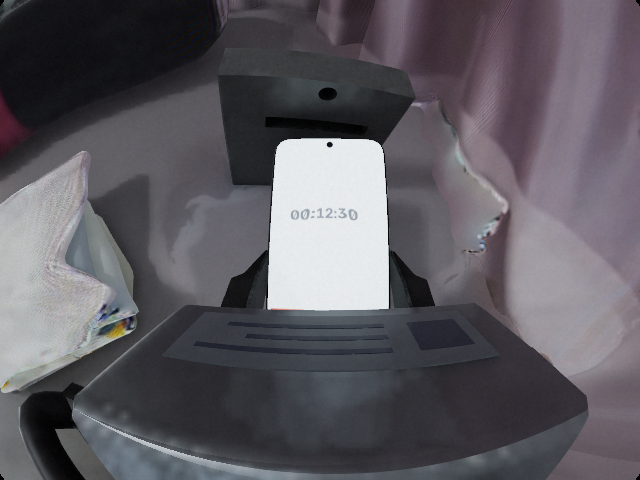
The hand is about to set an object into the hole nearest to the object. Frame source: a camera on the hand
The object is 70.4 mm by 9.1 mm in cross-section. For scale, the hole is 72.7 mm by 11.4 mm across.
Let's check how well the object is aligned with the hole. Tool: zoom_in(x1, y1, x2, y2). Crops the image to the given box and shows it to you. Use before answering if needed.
zoom_in(160, 50, 480, 370)
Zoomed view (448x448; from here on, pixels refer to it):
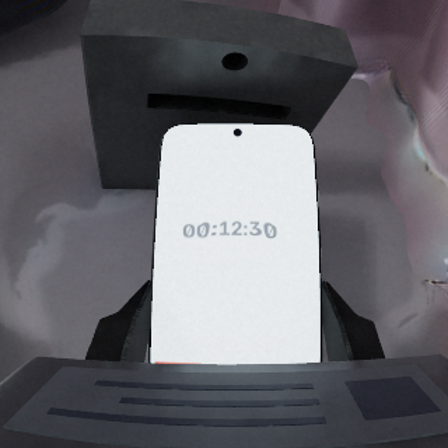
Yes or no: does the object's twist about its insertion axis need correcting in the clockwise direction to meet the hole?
Yes
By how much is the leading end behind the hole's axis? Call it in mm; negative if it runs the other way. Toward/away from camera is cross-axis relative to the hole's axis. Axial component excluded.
-3.5
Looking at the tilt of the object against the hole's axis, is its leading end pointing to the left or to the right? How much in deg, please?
Right, 3.9 degrees
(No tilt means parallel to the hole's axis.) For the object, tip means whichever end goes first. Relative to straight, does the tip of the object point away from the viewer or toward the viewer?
toward
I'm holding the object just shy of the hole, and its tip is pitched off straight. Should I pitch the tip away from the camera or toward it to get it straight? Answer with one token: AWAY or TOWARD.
AWAY
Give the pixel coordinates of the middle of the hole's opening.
x=220, y=105
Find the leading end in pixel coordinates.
x=237, y=126
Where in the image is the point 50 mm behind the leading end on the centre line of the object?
x=236, y=229
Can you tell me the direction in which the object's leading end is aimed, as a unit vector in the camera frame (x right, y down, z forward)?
[0.02, -0.98, 0.18]
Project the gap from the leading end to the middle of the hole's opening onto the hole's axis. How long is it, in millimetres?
16.4 mm
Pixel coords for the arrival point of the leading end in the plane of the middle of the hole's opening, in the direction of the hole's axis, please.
x=235, y=100
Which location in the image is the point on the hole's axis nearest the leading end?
x=221, y=131
